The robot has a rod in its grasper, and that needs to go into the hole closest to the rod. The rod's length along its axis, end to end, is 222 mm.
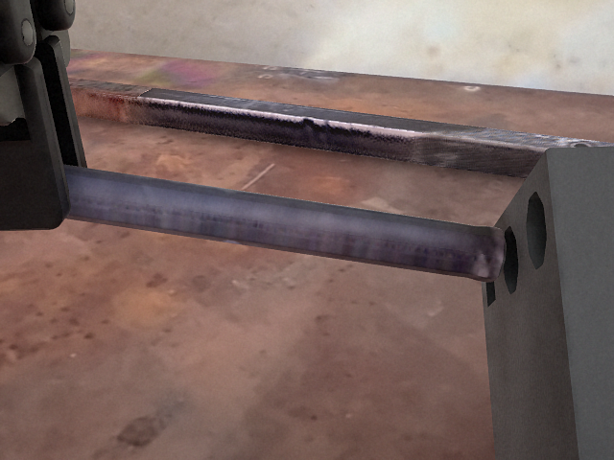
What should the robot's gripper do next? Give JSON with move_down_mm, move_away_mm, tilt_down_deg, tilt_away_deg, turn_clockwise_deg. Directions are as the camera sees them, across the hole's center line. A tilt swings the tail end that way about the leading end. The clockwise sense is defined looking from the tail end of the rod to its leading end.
{"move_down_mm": 1.0, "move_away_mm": 5.5, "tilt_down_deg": 10, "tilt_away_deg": 1, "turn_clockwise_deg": 0}
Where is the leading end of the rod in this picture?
x=501, y=256
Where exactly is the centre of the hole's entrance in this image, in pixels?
x=510, y=260
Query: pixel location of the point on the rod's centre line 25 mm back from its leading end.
x=394, y=240
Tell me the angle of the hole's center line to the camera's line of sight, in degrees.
77
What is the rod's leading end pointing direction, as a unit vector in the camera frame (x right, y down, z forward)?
[0.99, 0.15, 0.00]
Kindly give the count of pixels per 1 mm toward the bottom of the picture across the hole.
4.2
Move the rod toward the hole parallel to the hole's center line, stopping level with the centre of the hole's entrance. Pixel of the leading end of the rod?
x=515, y=256
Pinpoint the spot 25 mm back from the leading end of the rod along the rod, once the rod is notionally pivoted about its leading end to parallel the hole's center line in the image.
x=393, y=259
